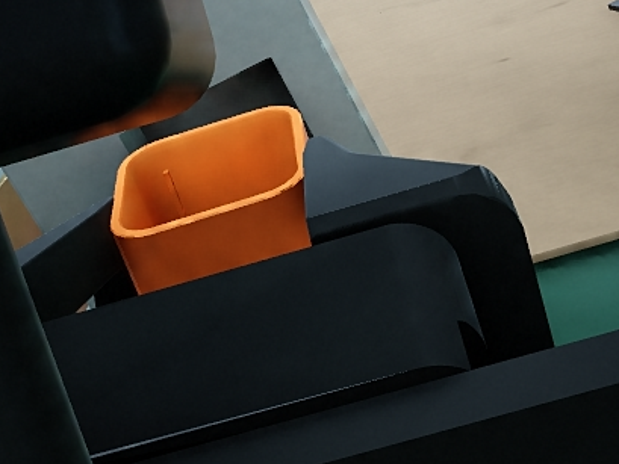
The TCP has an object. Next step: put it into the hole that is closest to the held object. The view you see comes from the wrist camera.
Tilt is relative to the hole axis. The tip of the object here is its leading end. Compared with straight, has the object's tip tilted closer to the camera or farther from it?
Closer to the camera.
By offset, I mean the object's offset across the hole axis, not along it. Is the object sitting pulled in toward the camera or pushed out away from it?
Pulled in toward the camera, 2 mm.
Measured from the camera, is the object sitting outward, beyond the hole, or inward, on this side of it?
Inward
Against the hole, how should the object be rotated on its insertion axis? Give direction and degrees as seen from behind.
Anticlockwise 10°
